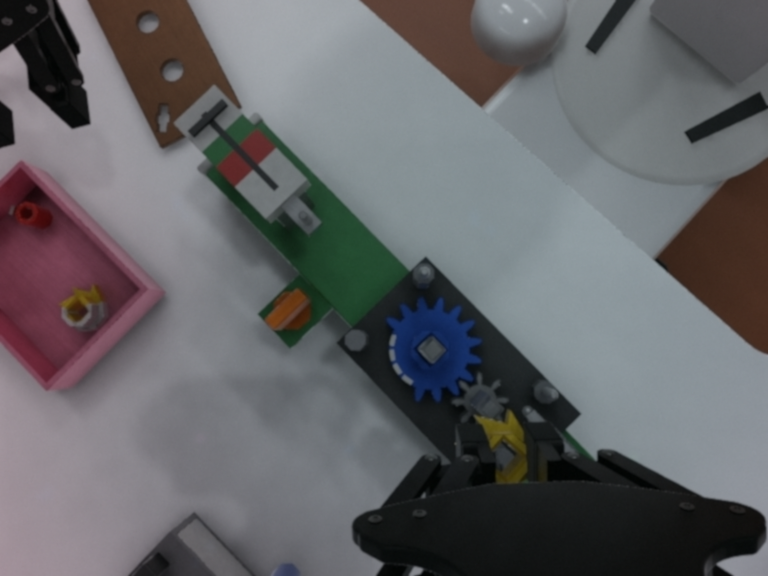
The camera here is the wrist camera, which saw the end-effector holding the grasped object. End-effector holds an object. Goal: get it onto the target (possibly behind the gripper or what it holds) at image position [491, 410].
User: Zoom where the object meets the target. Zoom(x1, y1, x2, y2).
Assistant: zoom(400, 350, 580, 530)
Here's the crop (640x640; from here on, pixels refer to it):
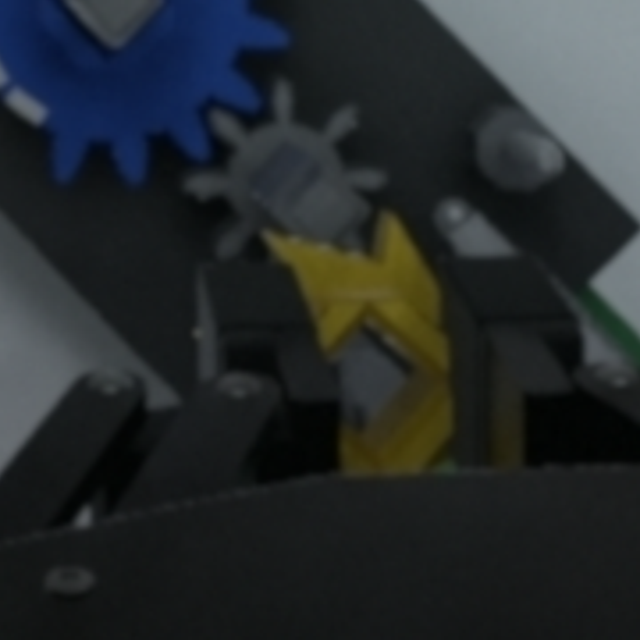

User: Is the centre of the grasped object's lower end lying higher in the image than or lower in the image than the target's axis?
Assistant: Lower

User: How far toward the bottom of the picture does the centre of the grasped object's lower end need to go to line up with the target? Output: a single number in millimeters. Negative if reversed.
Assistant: -12.1

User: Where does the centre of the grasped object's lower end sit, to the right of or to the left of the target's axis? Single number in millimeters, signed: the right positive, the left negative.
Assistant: -1.3

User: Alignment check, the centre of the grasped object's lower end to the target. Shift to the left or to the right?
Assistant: Right
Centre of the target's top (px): (325,213)
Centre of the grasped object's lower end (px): (351,368)
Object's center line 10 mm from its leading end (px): (368,382)

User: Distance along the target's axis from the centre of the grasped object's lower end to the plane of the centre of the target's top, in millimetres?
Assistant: Unclear when looking along the axis: about 11 to 37 mm. A side view would settle it.
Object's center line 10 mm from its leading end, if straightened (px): (368,388)
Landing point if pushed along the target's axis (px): (314,323)
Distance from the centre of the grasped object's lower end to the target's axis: 12.2 mm
